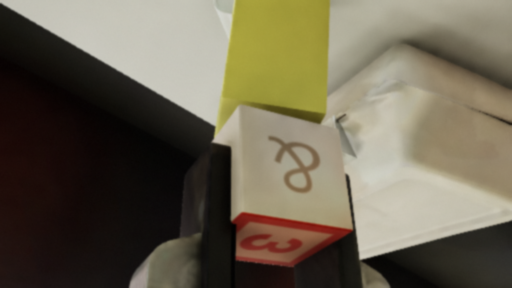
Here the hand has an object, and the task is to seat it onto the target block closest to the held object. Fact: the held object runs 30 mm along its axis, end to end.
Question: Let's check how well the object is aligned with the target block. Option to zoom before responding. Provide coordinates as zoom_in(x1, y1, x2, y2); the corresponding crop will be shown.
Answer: zoom_in(160, 40, 370, 250)
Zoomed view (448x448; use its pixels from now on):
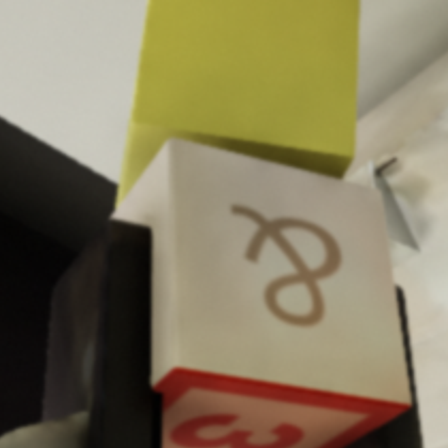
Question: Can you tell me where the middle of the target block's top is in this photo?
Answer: (225, 192)
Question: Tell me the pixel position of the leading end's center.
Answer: (226, 221)
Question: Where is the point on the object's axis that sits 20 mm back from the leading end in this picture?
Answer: (233, 357)
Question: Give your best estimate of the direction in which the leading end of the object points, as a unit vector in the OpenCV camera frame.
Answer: [-0.03, -0.85, 0.52]
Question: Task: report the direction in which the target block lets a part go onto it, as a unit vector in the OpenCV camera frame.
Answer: [0.09, -0.89, 0.45]
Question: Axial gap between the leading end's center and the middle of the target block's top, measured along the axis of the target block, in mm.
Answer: 4 mm
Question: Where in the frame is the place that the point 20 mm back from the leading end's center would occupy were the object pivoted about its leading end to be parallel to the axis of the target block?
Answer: (213, 362)
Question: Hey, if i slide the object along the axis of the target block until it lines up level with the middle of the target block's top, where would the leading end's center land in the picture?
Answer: (229, 191)
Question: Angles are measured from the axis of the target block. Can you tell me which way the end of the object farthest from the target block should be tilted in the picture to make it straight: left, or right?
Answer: Left
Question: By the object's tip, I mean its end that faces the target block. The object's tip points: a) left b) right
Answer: a
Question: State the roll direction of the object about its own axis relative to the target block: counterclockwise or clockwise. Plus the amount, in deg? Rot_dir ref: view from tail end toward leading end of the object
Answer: clockwise, 17 deg
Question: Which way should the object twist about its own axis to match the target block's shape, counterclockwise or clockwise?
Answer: counterclockwise
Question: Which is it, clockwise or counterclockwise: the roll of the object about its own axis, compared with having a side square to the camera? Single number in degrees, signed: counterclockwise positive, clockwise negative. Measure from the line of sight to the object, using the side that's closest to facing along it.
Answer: -28
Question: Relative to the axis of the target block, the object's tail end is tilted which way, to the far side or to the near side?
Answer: near side
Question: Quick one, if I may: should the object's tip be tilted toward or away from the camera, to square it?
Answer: Toward
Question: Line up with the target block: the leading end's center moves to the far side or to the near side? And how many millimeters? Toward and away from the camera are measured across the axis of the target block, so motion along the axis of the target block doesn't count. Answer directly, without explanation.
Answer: 0 mm
